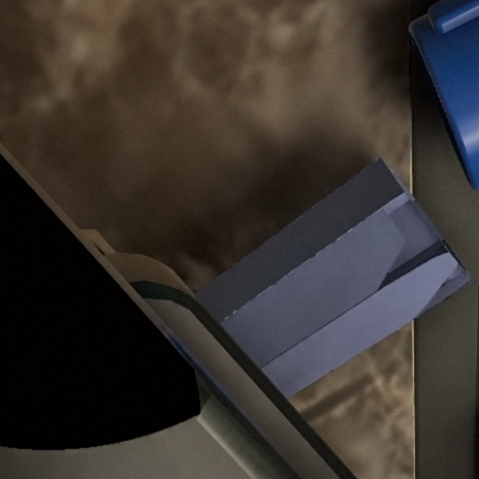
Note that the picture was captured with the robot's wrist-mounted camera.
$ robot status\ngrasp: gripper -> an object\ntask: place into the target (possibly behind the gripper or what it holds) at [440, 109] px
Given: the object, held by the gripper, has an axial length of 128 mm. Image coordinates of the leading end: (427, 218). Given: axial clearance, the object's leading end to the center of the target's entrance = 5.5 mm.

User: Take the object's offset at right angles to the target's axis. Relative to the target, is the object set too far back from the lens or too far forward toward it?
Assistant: Too far forward toward the lens, 4.3 mm.
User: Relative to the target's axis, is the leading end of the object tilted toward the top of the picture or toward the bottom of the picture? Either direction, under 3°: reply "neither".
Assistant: Up
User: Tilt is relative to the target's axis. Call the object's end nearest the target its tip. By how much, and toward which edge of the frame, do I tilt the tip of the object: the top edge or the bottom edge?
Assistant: 13° toward the bottom edge
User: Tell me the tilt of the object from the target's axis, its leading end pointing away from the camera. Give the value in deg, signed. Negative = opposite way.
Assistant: 0
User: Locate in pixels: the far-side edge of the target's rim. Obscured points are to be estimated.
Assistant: (439, 113)
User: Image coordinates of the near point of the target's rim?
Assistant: (442, 103)
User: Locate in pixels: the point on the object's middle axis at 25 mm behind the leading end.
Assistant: (251, 337)
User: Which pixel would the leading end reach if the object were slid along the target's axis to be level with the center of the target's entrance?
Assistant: (477, 197)
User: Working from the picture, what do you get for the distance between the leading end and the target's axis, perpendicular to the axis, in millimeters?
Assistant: 11.8 mm
